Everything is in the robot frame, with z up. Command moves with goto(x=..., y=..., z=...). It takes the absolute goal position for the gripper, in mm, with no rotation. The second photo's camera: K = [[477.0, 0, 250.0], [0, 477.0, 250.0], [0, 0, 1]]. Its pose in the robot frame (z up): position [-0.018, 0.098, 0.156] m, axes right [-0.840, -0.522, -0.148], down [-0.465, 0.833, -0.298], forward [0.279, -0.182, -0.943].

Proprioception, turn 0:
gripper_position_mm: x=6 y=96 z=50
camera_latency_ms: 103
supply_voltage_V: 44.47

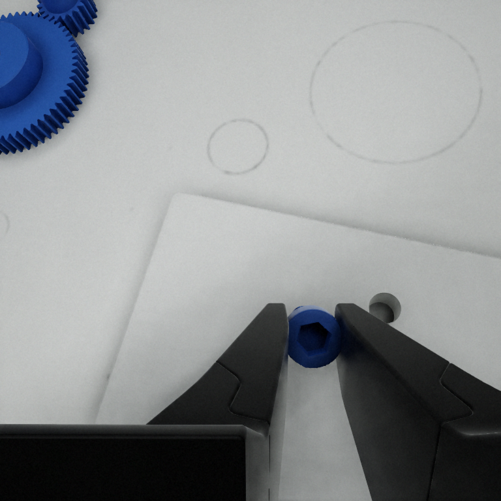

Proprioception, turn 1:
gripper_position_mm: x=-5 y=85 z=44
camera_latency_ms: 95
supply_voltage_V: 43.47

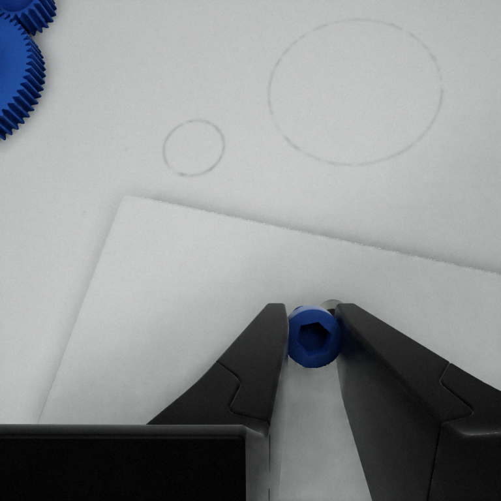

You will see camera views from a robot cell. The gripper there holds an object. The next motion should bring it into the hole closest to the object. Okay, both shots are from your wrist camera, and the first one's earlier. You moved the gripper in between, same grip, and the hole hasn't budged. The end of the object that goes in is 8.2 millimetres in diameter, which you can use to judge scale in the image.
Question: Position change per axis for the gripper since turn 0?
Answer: x=-11 y=-11 z=-6

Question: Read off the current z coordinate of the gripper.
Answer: 44
